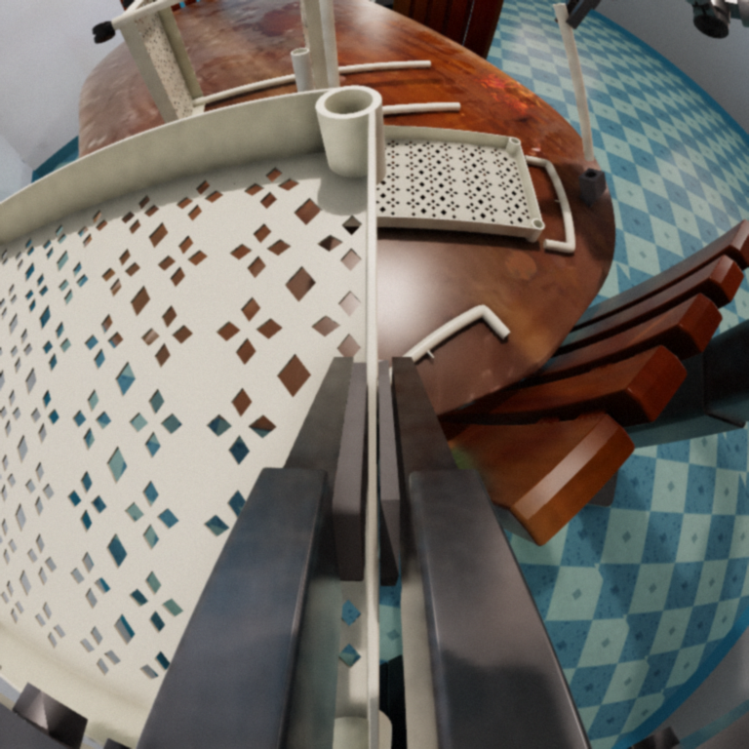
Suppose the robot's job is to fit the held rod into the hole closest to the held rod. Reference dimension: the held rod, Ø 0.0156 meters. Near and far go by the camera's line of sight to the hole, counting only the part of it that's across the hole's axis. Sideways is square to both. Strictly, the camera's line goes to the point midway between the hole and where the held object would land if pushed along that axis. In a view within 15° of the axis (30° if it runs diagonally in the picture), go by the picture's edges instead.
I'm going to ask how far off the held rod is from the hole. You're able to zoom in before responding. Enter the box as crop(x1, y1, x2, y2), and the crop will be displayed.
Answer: crop(540, 110, 640, 210)
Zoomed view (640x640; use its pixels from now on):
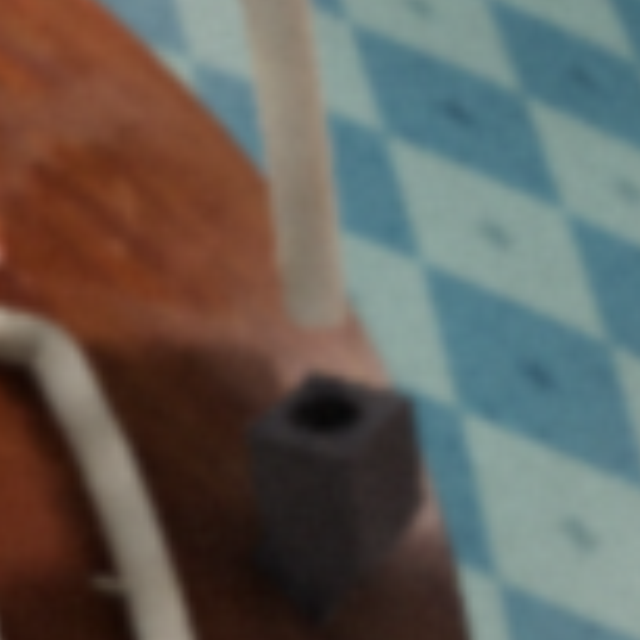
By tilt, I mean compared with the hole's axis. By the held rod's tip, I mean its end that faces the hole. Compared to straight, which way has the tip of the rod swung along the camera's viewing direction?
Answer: Away from the camera
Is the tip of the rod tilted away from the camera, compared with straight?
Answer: Yes
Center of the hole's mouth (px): [325, 414]
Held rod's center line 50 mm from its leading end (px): [294, 133]
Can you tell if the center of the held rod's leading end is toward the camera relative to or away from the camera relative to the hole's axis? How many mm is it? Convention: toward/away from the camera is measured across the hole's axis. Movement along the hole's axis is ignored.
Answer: Can't tell exactly from this view: probably between 5.0 mm toward and 9.0 mm away. A closer look or another angle would help.
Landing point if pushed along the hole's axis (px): [333, 418]
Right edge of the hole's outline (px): [362, 412]
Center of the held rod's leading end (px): [316, 312]
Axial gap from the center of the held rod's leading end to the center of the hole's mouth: 30.3 mm
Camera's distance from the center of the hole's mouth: 64.8 cm
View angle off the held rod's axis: 59°
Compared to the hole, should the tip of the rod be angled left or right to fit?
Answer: Right.
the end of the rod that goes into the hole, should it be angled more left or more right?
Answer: right
